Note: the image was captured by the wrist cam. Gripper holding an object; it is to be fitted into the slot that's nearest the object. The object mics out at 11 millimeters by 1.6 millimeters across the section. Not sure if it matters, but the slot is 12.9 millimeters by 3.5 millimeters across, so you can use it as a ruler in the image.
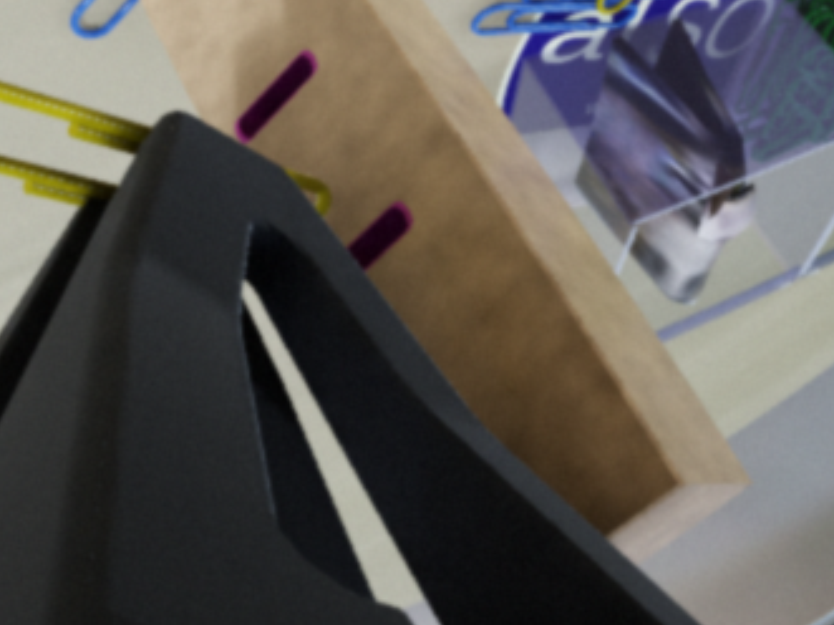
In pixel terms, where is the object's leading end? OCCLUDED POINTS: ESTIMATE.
(316, 220)
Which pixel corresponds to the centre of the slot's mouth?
(363, 252)
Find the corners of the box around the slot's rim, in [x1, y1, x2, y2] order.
[321, 207, 407, 295]
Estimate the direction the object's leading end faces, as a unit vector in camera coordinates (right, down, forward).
[0.67, 0.18, 0.72]
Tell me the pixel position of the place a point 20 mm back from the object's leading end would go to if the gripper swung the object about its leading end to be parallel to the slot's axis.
(183, 181)
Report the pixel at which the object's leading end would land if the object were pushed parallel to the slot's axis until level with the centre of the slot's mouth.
(344, 229)
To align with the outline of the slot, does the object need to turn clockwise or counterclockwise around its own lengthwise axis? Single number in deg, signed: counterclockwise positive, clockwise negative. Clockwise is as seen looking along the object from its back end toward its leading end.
4
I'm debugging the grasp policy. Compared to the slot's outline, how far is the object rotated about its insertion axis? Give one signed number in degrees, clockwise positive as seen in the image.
4°
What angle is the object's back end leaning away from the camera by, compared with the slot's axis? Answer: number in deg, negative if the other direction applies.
0
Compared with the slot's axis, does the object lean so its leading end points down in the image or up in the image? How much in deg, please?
1° up
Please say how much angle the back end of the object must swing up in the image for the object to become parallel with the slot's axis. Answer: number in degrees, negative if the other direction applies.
1
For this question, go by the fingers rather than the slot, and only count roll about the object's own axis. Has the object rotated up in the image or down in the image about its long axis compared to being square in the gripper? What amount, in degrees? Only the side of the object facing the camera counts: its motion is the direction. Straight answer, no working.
1° down
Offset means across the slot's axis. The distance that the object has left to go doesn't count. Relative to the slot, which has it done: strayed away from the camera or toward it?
away
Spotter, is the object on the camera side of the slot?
No
